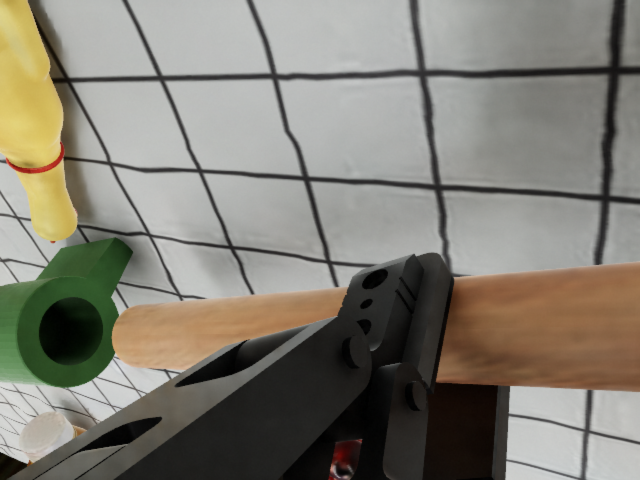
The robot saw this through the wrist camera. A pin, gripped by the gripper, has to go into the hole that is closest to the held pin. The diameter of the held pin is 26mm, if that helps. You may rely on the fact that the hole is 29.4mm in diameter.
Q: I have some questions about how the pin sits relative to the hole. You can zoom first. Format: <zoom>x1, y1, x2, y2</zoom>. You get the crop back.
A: <zoom>0, 150, 320, 470</zoom>
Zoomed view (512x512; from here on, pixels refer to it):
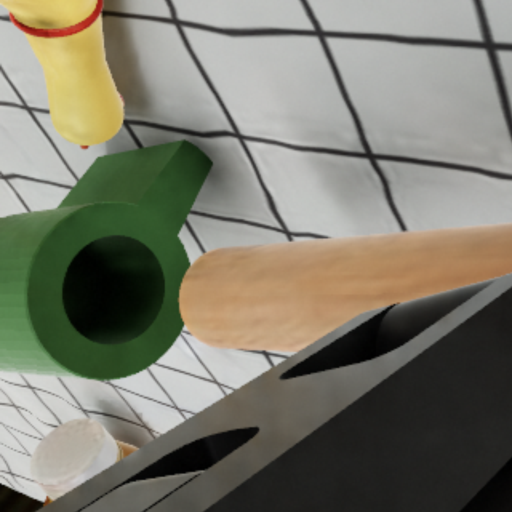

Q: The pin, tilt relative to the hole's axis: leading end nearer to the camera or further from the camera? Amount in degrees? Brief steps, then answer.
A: Leading end at (224, 297)
50 mm back along its center line: (334, 295)
If it were straight, that would be at (353, 295)
The difference has a component of 17.9 px nearer to the camera
At about 3.35 px/mm, that's 17.9 / 3.35 = 5.3 mm
Its back end leans asin(5.3 / 50) = 6° that way, so its leading end points further from the camera
Final answer: Further, 6°

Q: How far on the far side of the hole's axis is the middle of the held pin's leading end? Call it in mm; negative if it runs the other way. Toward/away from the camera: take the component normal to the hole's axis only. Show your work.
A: Leading end at (224, 297), hole at (115, 289)
Gap along the axis ≈ 31.1 mm
Pushed straight in, it lands at (158, 298)
Its miss has a component of 43.2 px further from the camera
Scale that way ≈ 3.36 px/mm
Offset = 43.2 / 3.36 = 12.9 mm
Final answer: 12.9
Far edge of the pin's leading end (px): (268, 296)
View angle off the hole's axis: 29°
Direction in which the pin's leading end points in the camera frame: [-0.71, 0.12, 0.70]
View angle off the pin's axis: 28°
